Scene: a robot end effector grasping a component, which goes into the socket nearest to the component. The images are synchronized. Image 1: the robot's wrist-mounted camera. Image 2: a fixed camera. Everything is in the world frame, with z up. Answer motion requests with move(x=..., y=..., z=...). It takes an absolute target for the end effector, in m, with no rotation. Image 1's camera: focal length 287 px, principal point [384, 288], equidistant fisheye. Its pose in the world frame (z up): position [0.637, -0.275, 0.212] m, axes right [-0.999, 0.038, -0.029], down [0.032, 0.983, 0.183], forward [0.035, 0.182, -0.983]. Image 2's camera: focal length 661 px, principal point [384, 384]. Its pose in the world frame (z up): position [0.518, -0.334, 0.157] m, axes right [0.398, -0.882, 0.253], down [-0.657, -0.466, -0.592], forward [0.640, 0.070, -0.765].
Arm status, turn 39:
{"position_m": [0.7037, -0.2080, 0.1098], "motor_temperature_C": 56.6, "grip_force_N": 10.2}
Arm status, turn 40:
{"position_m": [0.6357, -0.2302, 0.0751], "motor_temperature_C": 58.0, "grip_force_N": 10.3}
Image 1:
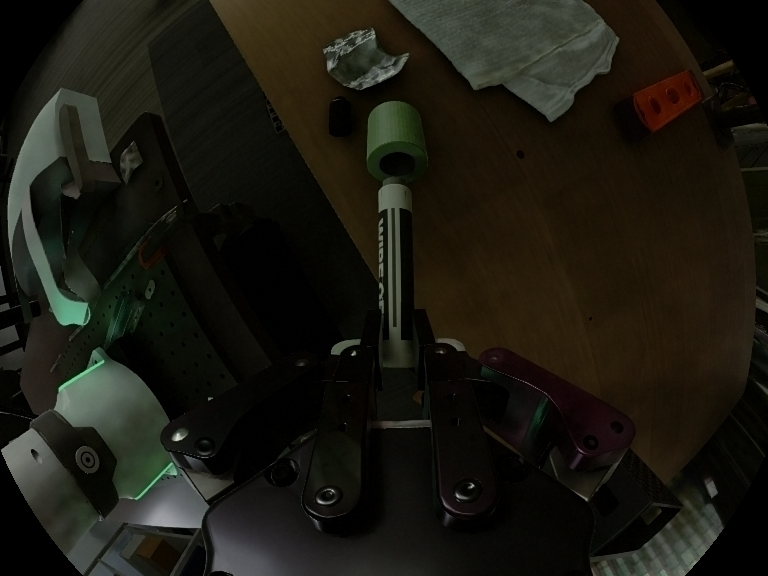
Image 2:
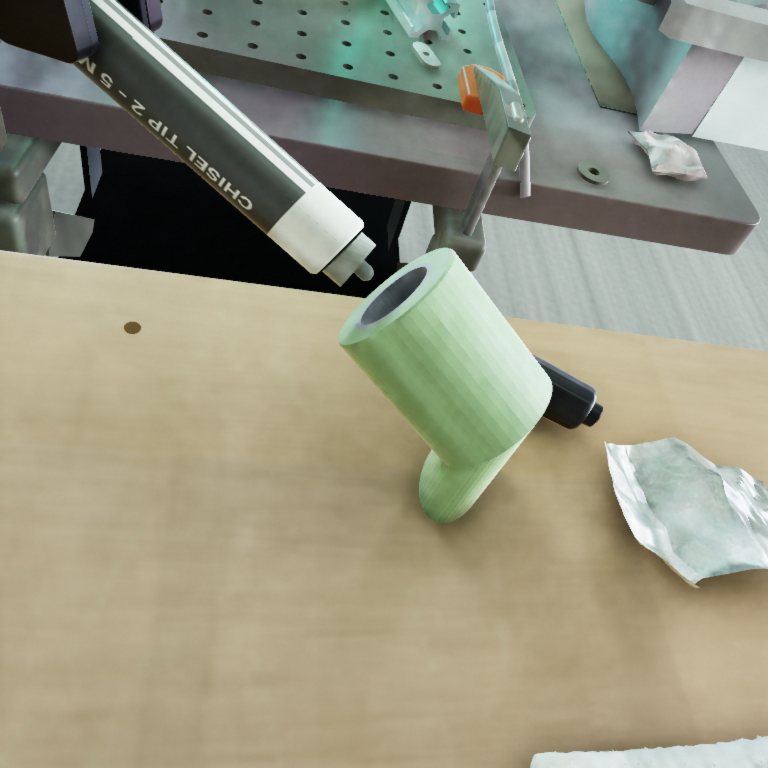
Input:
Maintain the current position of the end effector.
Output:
move(x=0.6357, y=-0.2302, z=0.0751)
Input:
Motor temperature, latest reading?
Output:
58.0 C
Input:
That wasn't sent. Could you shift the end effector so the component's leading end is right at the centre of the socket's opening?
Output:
move(x=0.6338, y=-0.2369, z=0.0753)
